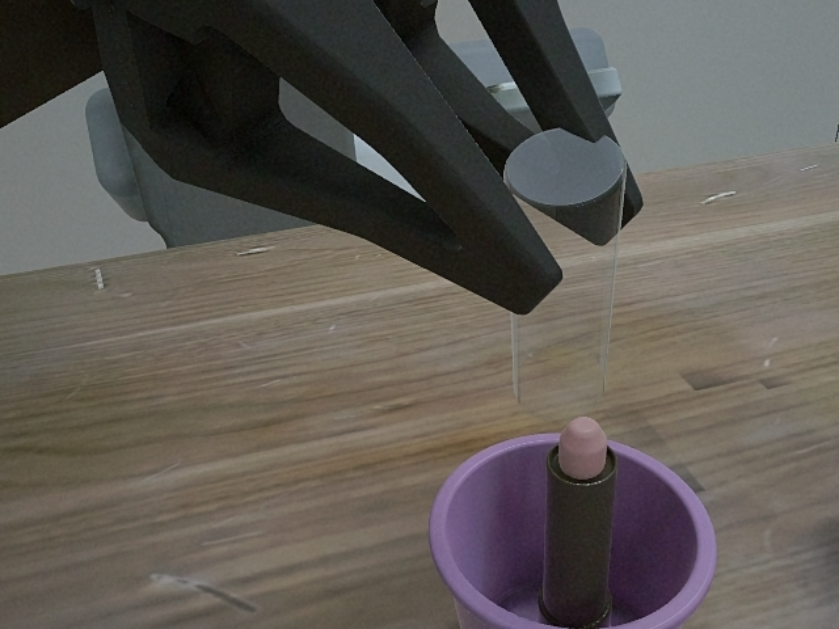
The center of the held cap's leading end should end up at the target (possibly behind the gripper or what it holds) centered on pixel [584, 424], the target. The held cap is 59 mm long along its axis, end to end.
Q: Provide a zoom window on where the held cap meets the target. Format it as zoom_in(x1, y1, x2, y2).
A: zoom_in(420, 230, 710, 520)
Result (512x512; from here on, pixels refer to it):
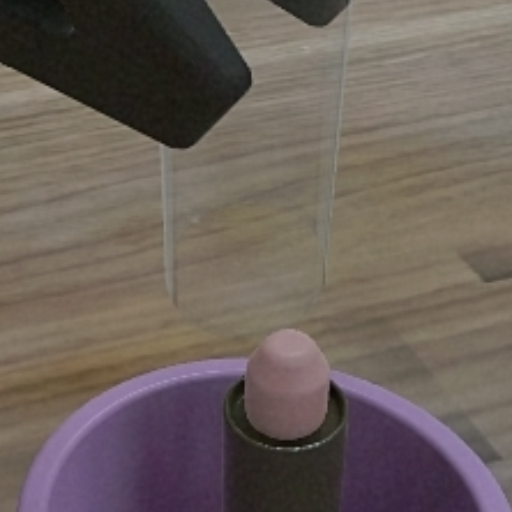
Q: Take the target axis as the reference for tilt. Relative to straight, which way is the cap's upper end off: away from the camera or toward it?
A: Its upper end is off toward the camera.
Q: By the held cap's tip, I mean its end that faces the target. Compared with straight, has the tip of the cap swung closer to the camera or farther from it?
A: farther
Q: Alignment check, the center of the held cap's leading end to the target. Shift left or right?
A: Right
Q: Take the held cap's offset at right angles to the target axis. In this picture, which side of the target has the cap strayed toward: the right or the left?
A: It has strayed toward the left.
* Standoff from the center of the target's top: 6.6 mm
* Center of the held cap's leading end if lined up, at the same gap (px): [291, 298]
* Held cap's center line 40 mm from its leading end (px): [249, 40]
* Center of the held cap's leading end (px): [245, 268]
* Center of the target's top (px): [289, 342]
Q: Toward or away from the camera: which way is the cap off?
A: Away from the camera
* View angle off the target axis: 51°
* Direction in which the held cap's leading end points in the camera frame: [0.13, 0.63, 0.76]
